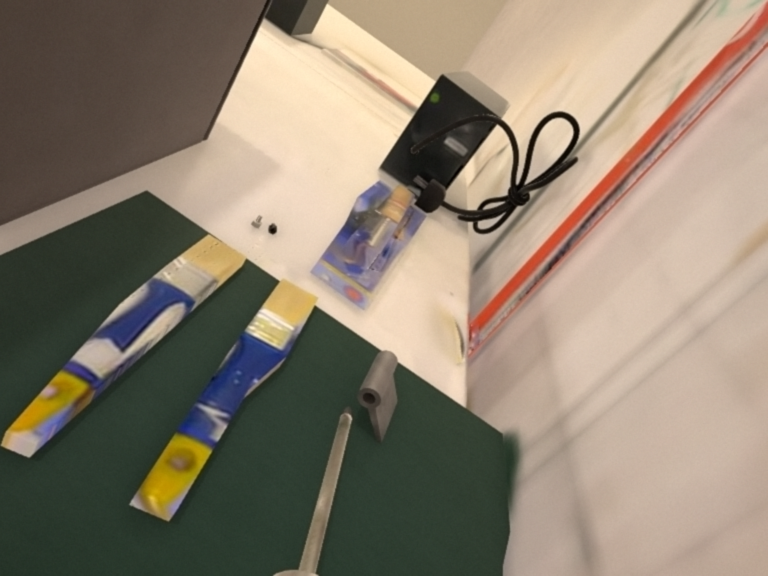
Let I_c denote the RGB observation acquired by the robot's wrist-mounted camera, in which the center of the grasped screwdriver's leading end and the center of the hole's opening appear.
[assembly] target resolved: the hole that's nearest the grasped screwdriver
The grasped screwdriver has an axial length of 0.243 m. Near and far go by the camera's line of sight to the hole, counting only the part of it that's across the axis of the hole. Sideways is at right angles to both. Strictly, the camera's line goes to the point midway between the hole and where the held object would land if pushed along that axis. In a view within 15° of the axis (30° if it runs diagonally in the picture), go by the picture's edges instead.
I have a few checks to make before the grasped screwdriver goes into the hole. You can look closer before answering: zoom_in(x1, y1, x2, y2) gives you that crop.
zoom_in(320, 340, 420, 440)
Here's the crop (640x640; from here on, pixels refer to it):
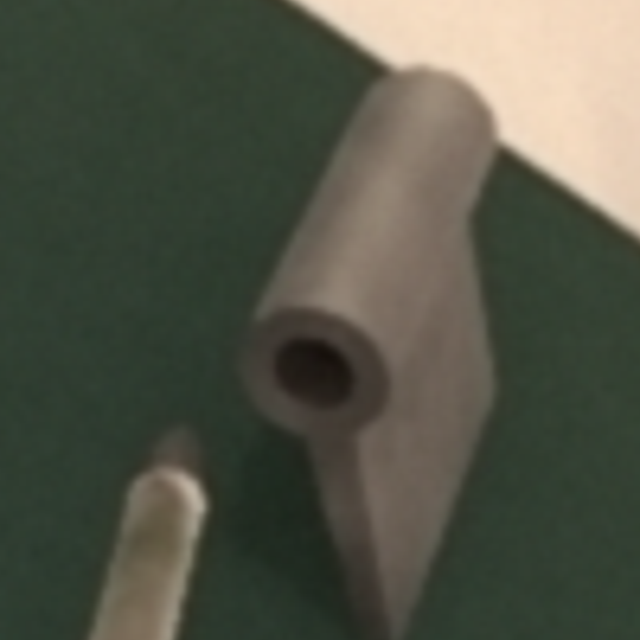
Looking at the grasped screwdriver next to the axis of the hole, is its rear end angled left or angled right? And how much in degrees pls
8 degrees right
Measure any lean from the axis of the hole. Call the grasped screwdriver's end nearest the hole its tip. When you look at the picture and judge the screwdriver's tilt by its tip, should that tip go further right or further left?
The tip should go further right.
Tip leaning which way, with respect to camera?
Away from the camera.
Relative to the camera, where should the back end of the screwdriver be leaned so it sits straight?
Away from the camera
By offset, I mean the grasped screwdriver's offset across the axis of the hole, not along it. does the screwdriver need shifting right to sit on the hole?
yes
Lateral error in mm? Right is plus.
-7.8 mm
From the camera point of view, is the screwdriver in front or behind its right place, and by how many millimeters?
In front, 1.6 mm
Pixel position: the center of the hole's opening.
(314, 373)
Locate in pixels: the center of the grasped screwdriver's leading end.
(183, 435)
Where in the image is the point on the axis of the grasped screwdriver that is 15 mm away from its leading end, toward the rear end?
(159, 535)
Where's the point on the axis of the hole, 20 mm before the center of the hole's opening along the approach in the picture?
(251, 507)
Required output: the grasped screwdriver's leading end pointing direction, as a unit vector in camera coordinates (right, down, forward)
[0.06, -0.33, 0.94]
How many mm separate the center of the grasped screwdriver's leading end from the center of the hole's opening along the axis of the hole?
17.6 mm
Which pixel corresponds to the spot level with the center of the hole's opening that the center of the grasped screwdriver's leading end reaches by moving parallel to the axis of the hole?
(242, 320)
